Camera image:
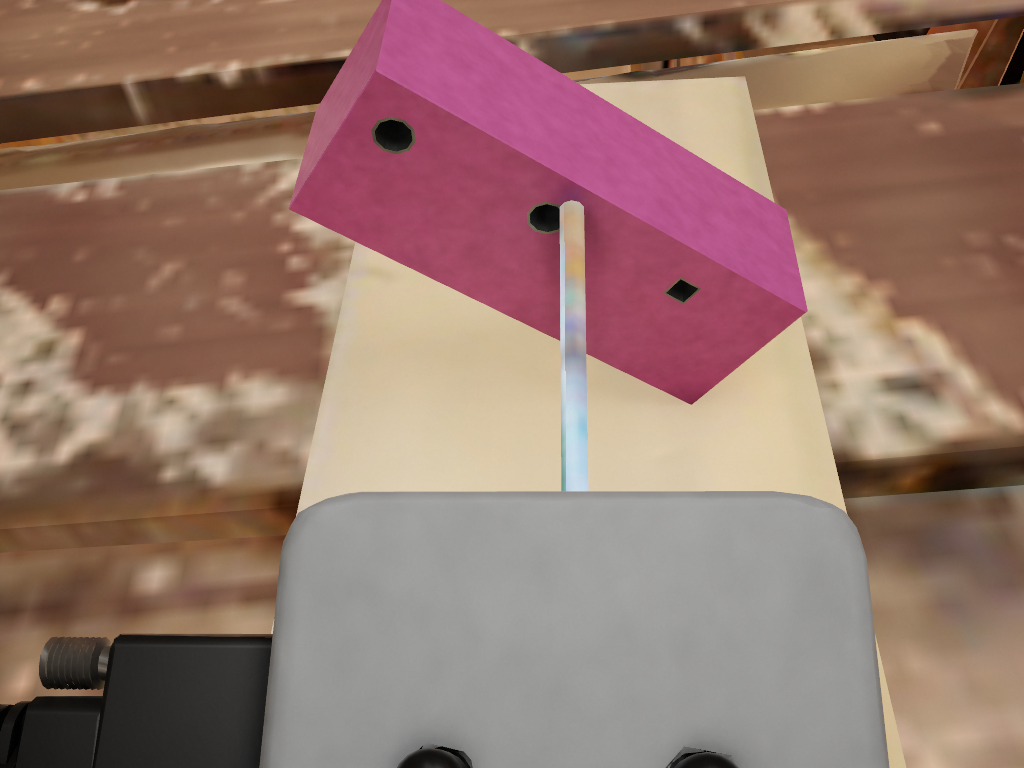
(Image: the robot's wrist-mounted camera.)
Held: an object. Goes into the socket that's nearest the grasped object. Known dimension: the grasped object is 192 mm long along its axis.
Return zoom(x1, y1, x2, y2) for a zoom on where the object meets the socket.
zoom(500, 160, 650, 310)
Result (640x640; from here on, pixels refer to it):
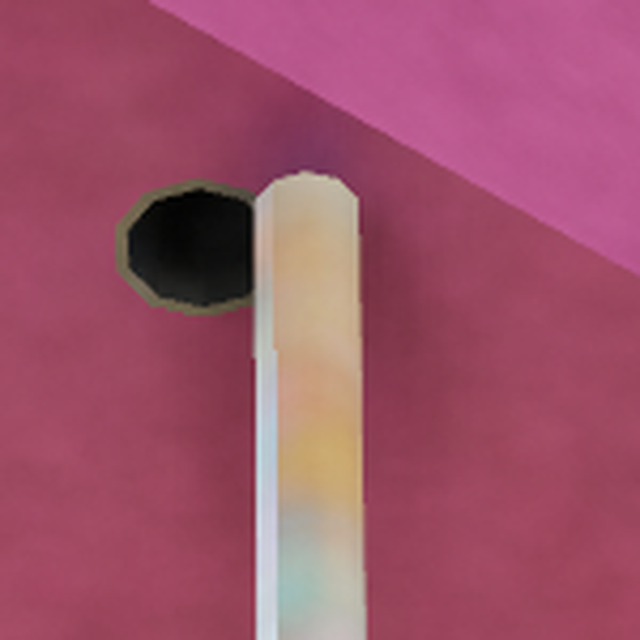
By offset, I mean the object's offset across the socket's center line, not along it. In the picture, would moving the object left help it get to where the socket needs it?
Yes
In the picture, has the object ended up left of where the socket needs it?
No
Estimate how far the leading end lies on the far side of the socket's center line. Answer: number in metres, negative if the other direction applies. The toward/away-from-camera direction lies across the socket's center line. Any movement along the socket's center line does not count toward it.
-0.0055
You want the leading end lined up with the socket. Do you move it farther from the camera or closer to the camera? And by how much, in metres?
Farther, 0.0055 m
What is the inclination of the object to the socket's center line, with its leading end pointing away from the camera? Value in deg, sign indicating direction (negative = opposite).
-5.8
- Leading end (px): (306, 192)
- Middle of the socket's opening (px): (201, 248)
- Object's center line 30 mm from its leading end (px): (310, 567)
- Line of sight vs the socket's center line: 39.5°
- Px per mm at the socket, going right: 16.1
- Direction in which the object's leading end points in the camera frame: [0.03, -0.81, 0.58]
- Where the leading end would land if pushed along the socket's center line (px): (306, 178)
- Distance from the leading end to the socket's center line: 0.0085 m
